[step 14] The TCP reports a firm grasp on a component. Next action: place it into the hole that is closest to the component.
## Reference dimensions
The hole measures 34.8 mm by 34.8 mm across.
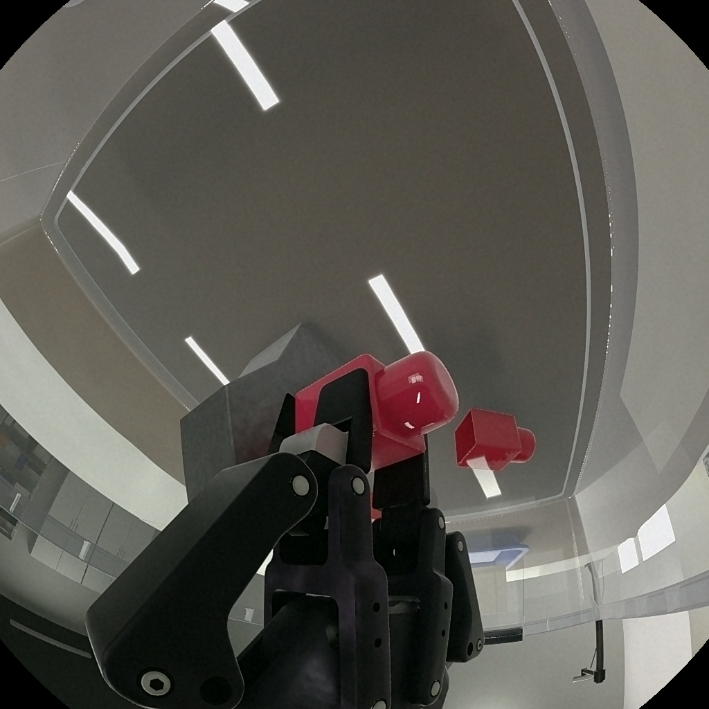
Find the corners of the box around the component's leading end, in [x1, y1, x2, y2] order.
[295, 392, 351, 479]
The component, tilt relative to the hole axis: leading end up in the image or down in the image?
down
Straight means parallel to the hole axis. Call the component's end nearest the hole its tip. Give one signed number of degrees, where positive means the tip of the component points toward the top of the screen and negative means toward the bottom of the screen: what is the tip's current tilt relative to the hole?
-2
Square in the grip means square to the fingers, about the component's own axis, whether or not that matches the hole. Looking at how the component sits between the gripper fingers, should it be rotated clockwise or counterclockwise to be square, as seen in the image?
Clockwise
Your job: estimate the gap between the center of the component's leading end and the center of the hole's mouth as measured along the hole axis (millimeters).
15
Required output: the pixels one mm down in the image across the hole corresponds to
2.2
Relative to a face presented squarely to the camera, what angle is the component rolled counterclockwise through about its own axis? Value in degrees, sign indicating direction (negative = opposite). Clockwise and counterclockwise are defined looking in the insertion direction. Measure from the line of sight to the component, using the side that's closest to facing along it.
-31
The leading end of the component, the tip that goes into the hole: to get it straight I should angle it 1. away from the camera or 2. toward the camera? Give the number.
1
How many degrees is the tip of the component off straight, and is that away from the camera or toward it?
2°, toward the camera
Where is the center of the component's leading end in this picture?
(323, 437)
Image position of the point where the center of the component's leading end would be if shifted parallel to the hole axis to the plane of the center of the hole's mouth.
(299, 446)
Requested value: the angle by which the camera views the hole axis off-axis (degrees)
45
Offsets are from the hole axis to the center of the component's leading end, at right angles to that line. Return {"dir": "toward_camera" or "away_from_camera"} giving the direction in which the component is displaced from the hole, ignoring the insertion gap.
{"dir": "toward_camera"}
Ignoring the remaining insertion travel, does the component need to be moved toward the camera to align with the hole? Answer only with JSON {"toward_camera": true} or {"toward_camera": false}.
{"toward_camera": false}
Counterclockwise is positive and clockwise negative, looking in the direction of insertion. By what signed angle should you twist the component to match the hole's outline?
-15°
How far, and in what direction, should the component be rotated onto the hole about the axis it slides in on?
15 degrees clockwise
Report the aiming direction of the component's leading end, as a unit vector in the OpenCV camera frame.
[-0.76, 0.46, 0.46]
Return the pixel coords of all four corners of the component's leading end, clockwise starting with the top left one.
(295, 392), (345, 415), (351, 479), (295, 465)
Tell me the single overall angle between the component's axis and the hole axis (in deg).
3
